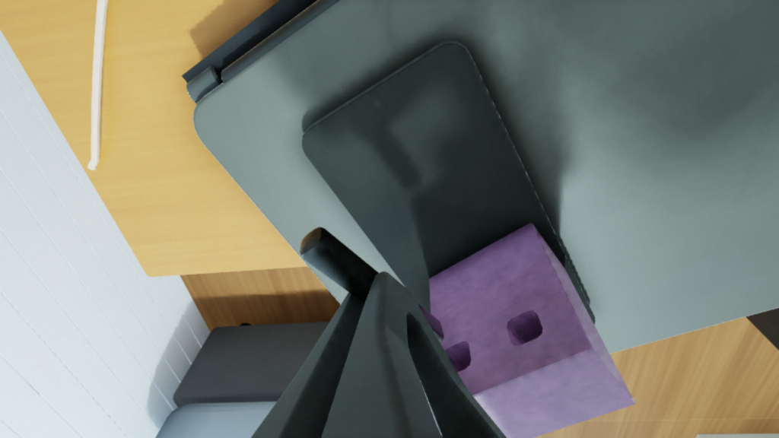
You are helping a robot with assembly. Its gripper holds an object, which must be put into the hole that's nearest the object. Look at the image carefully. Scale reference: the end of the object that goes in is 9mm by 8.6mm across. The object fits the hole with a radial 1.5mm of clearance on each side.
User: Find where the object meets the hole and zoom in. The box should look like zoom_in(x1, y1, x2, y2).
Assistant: zoom_in(400, 300, 510, 410)
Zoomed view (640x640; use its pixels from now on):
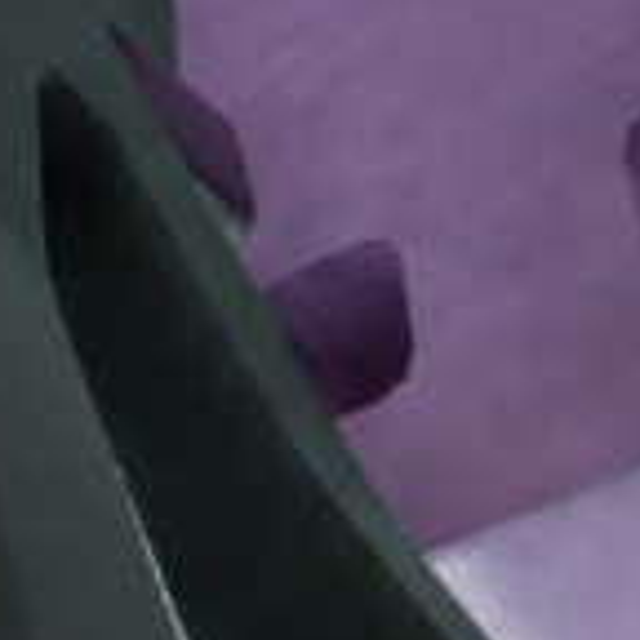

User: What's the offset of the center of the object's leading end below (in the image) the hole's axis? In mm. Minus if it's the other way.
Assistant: 0

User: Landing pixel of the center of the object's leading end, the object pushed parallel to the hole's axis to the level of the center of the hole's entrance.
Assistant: [328, 329]

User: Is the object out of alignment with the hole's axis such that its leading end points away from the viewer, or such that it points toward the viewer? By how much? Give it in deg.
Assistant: 9.8° away

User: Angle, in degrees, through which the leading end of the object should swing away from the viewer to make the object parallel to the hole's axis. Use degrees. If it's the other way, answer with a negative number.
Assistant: -9.8

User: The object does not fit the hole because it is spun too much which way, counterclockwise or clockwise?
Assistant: counterclockwise

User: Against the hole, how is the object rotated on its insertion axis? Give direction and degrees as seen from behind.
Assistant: Anticlockwise 4.2°

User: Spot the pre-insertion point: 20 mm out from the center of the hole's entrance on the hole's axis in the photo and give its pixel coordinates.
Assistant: [139, 153]

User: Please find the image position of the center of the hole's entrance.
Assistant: [328, 336]

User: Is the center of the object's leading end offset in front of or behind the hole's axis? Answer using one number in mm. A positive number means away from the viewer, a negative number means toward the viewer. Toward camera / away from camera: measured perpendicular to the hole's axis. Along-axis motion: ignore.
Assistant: 0

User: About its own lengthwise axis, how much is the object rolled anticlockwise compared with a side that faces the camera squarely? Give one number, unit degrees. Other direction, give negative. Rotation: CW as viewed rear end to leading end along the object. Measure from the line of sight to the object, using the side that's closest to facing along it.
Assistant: -32.5

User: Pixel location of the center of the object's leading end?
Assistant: [196, 201]

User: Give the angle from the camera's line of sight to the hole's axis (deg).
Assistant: 47.2
